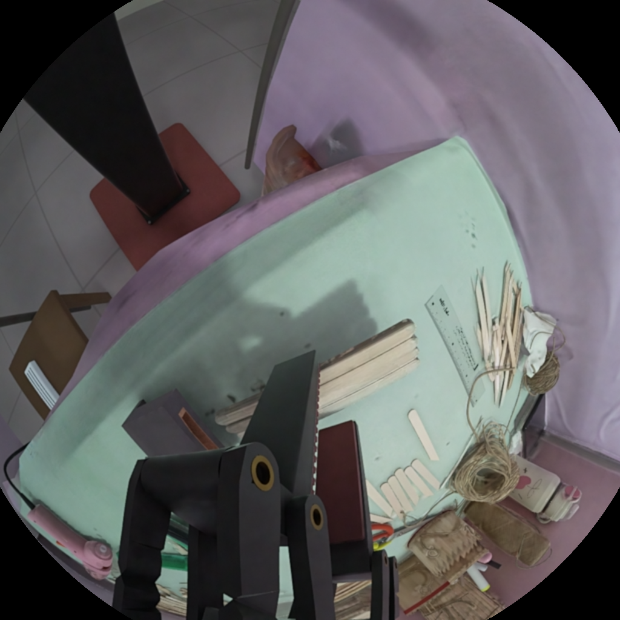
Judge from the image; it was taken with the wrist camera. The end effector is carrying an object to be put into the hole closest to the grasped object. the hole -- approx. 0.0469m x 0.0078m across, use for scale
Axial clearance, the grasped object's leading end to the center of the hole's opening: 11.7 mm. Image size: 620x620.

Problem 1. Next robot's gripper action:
Roll the object 24° clockwise, as seen from its tail end. Move the object 1.8 mm toward the bottom of the picture and 12.8 mm nearer to the camera. Then slide it straight in.
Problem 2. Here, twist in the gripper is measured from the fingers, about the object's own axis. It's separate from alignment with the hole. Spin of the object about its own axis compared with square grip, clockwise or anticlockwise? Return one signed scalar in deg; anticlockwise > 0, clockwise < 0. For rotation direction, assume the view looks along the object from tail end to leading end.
20
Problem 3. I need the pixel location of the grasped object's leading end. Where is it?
x=234, y=432
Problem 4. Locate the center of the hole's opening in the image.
x=209, y=445
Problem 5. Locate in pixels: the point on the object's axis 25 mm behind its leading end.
x=270, y=418
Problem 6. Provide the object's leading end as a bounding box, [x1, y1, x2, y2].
[213, 415, 253, 444]
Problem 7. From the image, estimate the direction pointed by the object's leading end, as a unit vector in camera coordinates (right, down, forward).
[-0.89, 0.46, 0.04]
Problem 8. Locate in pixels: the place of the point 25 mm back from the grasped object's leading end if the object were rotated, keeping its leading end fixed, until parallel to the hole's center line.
x=270, y=418
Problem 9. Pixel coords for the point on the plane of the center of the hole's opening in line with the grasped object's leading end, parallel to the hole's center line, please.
x=219, y=438
